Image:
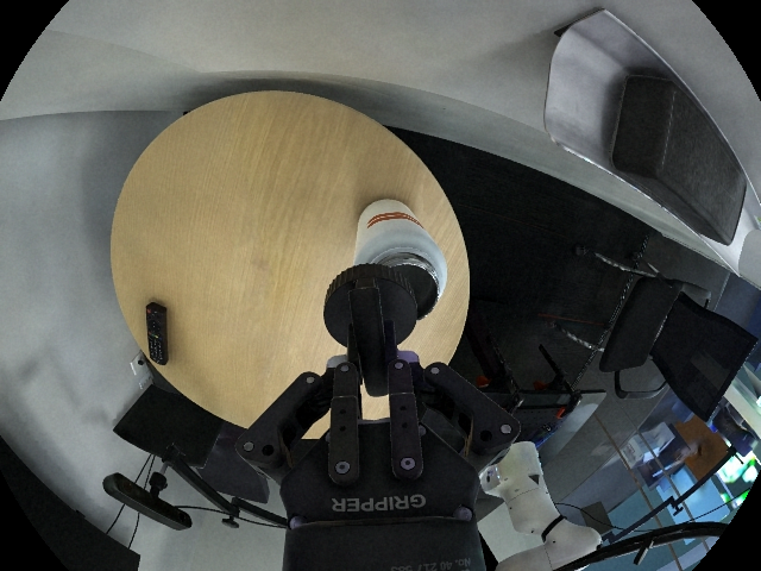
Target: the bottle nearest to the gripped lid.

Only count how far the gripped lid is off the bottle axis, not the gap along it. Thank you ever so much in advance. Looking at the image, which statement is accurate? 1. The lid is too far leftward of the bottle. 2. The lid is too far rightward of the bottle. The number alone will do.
1
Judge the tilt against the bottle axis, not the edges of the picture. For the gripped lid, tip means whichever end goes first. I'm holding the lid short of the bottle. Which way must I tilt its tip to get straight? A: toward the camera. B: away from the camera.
B
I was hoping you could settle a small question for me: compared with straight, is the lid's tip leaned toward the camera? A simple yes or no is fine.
Yes
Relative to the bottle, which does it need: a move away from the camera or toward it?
away
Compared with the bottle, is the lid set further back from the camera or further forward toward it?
Further forward
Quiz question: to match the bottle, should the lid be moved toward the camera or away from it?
Away from it
